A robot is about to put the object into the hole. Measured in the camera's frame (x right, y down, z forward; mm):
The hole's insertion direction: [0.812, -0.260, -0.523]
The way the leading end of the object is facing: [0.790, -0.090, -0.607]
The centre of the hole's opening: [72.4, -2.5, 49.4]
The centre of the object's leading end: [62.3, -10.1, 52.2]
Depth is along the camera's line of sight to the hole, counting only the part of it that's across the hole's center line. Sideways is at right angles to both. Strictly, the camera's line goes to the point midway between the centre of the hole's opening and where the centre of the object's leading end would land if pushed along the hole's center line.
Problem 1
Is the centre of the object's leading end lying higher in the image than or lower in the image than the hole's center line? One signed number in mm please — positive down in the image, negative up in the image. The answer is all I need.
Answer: -9.9
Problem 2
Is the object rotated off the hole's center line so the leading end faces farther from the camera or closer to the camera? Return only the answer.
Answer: Closer
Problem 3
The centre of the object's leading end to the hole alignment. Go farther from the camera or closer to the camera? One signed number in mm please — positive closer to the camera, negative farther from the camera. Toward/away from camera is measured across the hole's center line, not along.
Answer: -3.3
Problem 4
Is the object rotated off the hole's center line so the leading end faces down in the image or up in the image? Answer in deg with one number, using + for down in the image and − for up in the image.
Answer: 10
